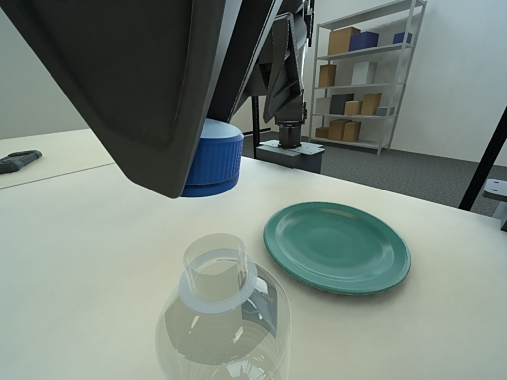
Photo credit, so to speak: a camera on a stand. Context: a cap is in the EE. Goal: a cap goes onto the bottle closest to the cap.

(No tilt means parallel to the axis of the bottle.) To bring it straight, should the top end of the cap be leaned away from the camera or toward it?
Lean it 5 degrees away from the camera.
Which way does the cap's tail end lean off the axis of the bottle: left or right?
right
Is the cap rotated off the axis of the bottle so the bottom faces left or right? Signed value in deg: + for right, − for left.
-11
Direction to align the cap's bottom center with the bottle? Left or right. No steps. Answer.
right
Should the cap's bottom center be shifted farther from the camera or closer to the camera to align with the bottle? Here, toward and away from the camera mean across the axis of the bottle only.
closer
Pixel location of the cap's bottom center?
(190, 173)
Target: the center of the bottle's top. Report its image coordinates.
(214, 252)
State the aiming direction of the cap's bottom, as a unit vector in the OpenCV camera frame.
[-0.17, 0.88, 0.45]
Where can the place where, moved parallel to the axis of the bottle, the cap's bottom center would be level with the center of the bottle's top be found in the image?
(206, 252)
